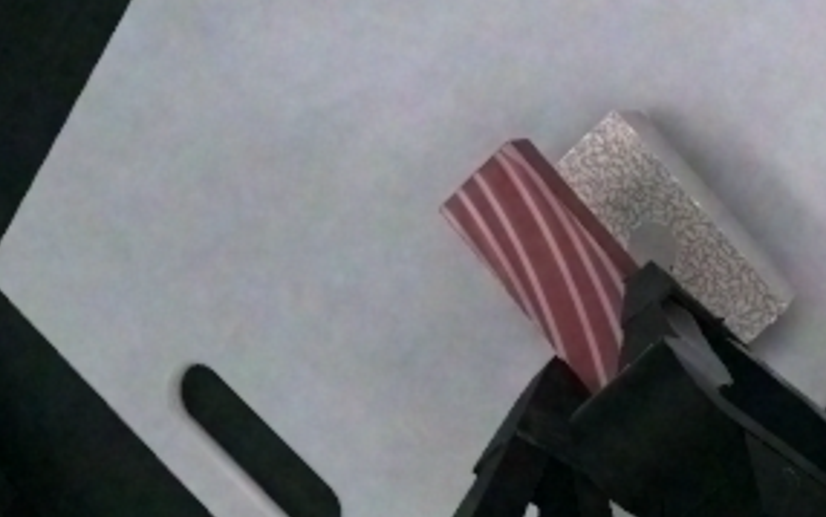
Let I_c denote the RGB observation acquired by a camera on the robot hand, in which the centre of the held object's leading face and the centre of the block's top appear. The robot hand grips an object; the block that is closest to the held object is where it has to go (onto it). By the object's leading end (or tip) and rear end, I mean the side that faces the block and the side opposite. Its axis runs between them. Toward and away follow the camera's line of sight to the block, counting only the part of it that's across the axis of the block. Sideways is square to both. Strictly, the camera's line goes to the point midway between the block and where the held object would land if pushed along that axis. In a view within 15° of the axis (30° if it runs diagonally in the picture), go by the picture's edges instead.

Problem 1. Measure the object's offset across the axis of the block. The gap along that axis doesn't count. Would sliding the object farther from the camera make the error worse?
Yes
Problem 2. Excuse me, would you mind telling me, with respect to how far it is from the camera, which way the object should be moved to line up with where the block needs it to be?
Nearer the camera
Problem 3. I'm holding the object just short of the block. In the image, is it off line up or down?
down
